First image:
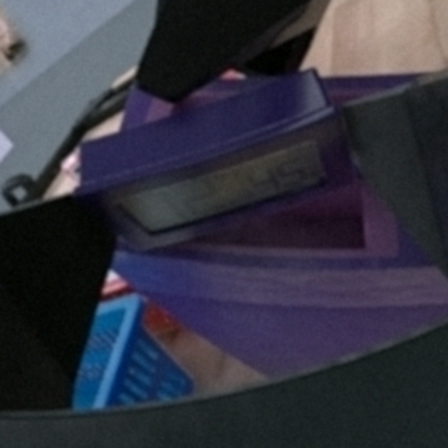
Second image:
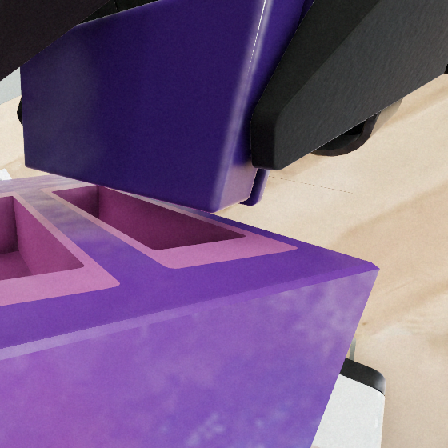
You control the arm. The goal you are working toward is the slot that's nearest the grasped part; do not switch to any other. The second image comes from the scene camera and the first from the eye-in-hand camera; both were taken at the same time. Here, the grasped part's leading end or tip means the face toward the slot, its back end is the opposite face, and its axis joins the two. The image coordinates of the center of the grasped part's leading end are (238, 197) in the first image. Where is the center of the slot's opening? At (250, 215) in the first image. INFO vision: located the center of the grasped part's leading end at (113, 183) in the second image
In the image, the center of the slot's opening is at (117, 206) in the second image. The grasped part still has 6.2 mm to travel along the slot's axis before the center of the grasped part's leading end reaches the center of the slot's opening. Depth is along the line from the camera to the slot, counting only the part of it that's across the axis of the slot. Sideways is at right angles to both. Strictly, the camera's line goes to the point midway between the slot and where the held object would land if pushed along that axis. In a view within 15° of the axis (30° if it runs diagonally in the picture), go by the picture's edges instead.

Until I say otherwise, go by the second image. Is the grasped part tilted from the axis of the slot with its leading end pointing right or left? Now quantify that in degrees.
Left, 3°

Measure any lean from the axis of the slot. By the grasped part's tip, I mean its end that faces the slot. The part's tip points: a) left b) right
a

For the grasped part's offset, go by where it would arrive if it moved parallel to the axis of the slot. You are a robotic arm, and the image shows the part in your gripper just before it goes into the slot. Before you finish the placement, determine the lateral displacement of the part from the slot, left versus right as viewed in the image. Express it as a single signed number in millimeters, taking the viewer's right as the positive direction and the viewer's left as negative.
-1 mm

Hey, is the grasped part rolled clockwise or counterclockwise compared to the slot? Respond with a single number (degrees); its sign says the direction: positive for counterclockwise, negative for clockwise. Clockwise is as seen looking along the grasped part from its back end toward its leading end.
20

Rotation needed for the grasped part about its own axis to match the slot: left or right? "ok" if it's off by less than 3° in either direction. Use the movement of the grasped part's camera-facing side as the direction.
Left

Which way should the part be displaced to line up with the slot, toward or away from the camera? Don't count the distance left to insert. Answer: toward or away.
away

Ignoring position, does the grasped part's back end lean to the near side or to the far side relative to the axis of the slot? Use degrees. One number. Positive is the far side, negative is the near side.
-3

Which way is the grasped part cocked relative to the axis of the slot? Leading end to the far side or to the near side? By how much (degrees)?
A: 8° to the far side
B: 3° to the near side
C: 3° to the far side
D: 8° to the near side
C
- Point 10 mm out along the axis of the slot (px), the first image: (242, 199)
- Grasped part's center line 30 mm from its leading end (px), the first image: (199, 137)
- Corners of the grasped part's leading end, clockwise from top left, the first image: (131, 202), (337, 137), (356, 184), (136, 251)
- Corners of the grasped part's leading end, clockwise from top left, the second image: (22, 171), (61, 164), (261, 204), (219, 223)
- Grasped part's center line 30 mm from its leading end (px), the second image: (125, 30)
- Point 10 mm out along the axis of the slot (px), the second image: (118, 165)
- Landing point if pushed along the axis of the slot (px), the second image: (113, 209)
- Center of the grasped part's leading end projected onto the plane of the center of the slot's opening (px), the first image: (243, 207)

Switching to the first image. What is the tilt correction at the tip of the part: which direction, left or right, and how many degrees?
Left, 4°

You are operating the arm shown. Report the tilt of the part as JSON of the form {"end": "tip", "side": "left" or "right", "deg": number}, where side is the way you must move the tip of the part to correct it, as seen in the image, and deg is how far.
{"end": "tip", "side": "left", "deg": 4}
